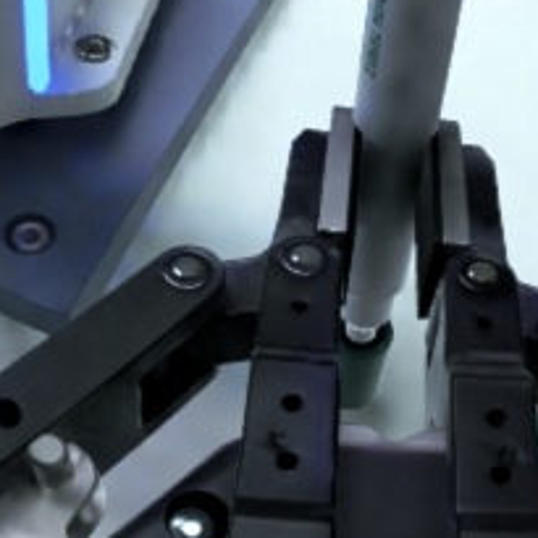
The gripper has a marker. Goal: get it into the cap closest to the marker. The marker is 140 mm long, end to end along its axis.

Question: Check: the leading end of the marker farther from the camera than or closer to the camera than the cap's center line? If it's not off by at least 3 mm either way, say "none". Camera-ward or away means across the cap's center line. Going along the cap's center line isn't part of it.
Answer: closer
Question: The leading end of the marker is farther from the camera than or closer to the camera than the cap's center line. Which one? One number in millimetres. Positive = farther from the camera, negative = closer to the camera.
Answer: -6.1
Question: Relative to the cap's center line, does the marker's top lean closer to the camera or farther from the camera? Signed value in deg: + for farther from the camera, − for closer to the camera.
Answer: 0
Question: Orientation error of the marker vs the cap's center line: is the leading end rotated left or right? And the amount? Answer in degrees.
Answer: right, 1°
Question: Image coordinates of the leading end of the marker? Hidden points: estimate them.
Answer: [359, 340]
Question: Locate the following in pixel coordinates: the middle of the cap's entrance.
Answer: [361, 329]
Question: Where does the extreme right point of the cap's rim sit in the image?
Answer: [387, 333]
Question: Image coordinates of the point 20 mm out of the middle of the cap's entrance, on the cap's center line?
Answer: [369, 286]
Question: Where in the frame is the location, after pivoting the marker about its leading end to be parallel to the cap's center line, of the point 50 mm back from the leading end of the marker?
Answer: [382, 218]
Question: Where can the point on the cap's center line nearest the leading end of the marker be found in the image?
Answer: [362, 322]
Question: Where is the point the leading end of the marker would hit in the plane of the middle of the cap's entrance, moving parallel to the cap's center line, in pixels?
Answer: [358, 347]
